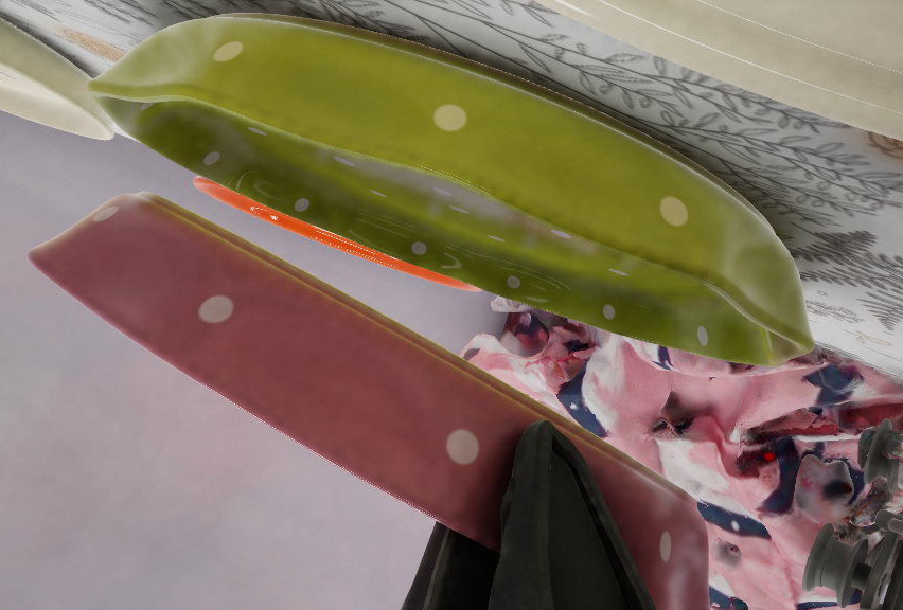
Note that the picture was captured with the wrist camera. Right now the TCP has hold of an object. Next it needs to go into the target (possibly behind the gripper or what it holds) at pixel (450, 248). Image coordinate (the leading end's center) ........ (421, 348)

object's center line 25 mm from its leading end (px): (378, 425)
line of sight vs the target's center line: 84°
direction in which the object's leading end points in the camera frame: [0.48, -0.87, 0.11]
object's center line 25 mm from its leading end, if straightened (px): (391, 430)
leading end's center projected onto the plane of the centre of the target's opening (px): (456, 251)

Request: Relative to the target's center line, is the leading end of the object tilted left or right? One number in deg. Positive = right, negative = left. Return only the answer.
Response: 9

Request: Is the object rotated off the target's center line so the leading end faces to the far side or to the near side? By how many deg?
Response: far side, 3°

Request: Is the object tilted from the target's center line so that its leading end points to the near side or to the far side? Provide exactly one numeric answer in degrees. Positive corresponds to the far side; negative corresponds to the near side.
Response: 3

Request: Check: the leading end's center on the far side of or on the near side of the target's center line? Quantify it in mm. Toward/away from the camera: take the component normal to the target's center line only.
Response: Unclear from this view: somewhere between 2.0 mm to the near side and 9.0 mm to the far side. I'd look again from closer, or from another side.
